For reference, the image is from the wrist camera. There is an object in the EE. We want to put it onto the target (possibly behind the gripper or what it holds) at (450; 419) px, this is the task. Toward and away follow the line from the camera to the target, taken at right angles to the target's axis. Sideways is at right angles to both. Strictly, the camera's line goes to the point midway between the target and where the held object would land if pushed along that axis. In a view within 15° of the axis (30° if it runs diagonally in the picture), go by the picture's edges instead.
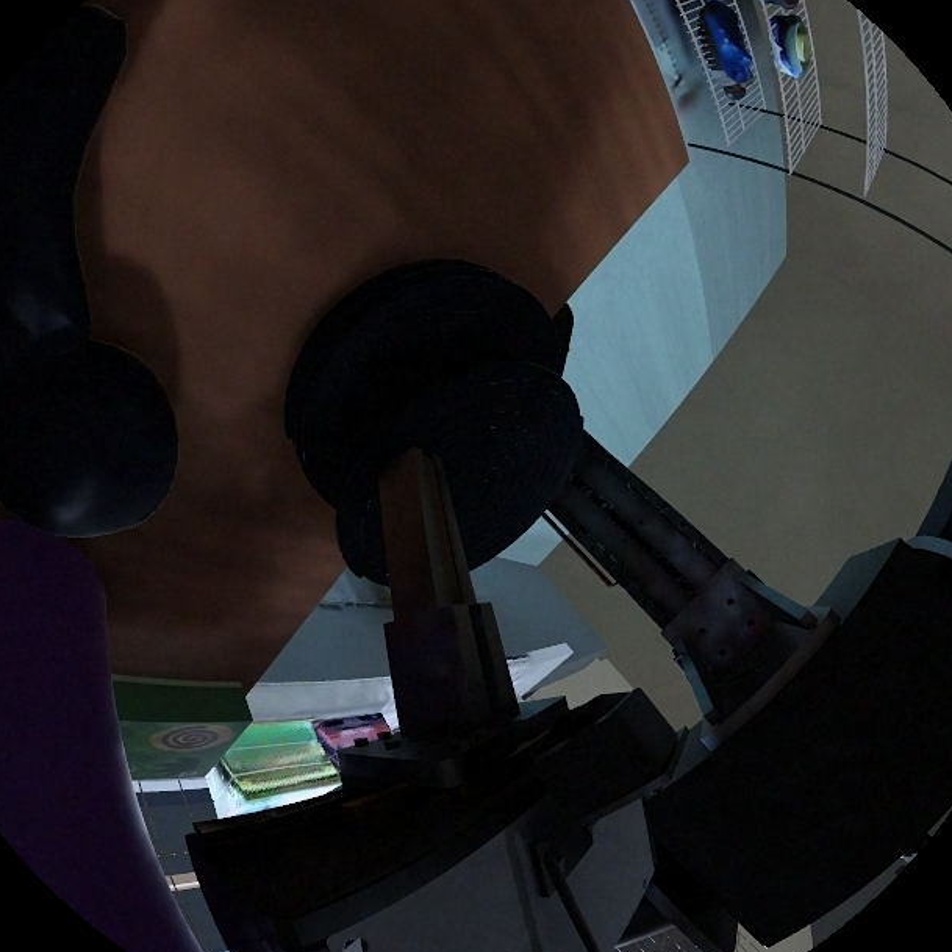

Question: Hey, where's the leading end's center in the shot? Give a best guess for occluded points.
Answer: [472, 490]
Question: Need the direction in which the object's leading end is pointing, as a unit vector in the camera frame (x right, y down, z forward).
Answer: [-0.53, -0.60, 0.60]
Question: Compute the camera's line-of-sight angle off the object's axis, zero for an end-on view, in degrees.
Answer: 57 deg
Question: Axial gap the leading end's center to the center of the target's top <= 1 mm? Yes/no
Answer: No
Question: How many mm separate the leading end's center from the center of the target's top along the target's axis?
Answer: 18 mm
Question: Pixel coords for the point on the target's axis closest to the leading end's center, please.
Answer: [474, 444]
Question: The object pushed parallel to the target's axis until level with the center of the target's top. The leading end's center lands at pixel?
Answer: [450, 464]
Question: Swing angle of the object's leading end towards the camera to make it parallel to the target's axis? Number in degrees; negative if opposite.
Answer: -1
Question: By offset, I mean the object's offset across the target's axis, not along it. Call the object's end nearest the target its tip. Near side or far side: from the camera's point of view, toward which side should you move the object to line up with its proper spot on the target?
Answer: Near side
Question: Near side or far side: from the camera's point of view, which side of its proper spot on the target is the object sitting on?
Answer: Far side
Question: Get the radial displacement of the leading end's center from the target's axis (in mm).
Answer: 25 mm
